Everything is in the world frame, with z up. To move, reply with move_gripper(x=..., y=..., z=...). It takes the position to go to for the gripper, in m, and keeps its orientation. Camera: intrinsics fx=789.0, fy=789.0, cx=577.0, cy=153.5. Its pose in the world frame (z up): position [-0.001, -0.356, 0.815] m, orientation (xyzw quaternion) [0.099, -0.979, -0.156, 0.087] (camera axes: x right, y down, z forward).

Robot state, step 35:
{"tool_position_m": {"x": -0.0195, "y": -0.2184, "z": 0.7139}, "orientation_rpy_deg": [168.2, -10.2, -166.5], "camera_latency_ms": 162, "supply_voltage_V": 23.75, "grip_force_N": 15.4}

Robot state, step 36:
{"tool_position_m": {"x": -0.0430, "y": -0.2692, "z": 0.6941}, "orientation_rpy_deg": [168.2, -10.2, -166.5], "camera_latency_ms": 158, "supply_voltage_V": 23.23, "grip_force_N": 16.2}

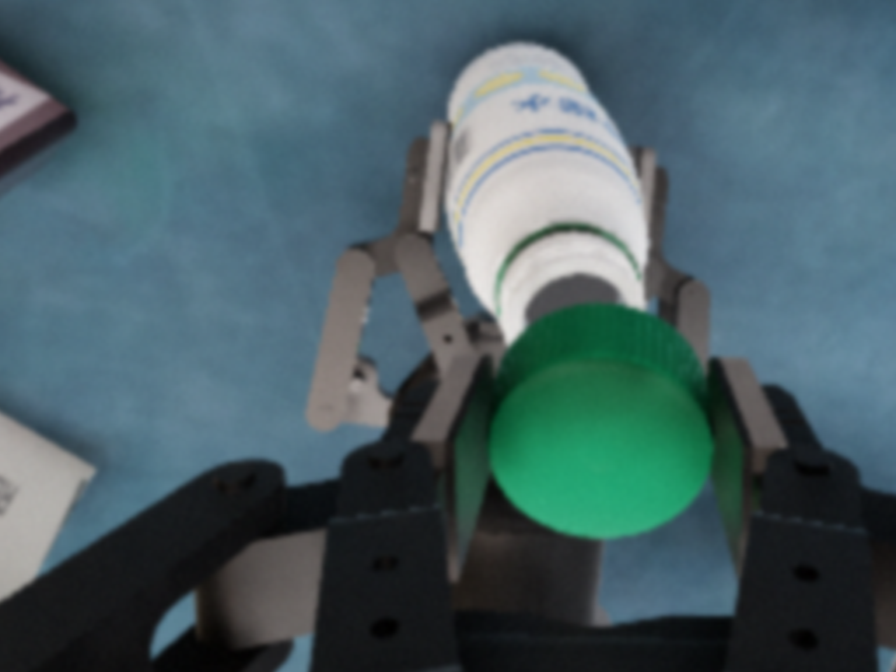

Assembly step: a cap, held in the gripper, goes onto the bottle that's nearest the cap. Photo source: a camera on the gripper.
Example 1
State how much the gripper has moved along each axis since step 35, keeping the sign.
{"x": -0.0235, "y": -0.0508, "z": -0.0198}
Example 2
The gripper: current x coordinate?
-0.0430 m
